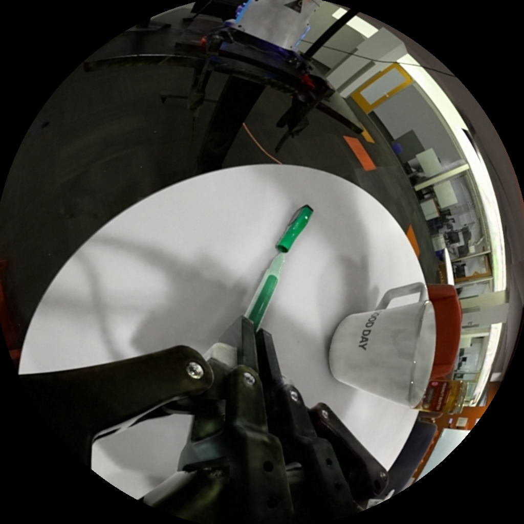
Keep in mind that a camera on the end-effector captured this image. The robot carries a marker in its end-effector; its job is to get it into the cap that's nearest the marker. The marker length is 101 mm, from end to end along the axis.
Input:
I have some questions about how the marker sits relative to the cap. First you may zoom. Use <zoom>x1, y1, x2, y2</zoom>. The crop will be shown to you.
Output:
<zoom>220, 200, 320, 300</zoom>
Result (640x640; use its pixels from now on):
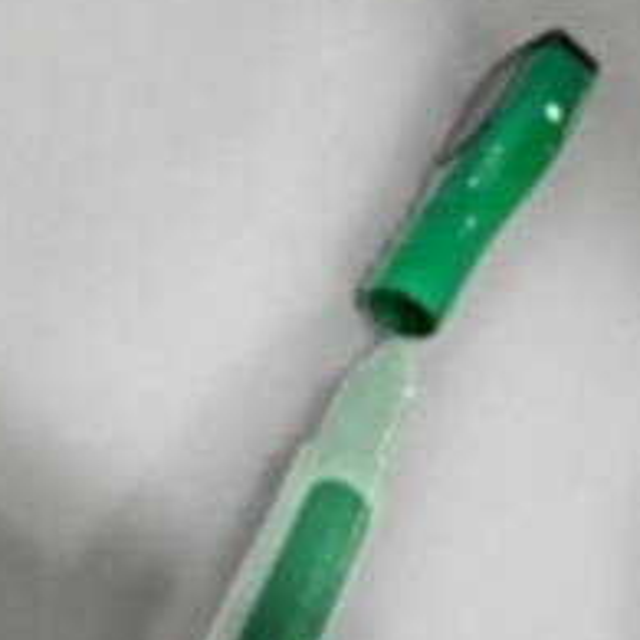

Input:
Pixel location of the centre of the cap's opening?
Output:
(401, 313)

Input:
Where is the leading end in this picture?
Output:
(412, 317)

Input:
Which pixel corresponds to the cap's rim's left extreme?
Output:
(369, 294)

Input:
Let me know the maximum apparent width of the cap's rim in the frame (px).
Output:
73

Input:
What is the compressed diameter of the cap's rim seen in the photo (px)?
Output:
37

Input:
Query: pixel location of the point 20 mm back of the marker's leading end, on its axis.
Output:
(359, 436)

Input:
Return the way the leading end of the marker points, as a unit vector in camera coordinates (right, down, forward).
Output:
[0.37, -0.70, 0.61]

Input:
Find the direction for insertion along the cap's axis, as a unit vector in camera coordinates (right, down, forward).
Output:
[0.49, -0.78, 0.40]

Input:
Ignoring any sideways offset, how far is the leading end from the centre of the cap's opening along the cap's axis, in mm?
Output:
1 mm

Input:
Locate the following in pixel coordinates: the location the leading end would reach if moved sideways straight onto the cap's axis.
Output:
(397, 318)

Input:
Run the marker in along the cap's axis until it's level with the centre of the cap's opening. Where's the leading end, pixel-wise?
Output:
(415, 311)

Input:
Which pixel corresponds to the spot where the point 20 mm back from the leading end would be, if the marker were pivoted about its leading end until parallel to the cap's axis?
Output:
(334, 449)

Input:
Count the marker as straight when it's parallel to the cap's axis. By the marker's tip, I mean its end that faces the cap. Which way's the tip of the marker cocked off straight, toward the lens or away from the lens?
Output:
Away

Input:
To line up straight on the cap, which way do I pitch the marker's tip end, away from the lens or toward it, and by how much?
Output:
Toward the lens, 14°

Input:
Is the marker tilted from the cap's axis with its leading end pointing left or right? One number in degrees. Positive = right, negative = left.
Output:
-5

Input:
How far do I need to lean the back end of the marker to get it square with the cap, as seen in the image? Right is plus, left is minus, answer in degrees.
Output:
-5°

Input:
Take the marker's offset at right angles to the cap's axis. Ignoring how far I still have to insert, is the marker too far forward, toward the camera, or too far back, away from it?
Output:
It's too far forward.
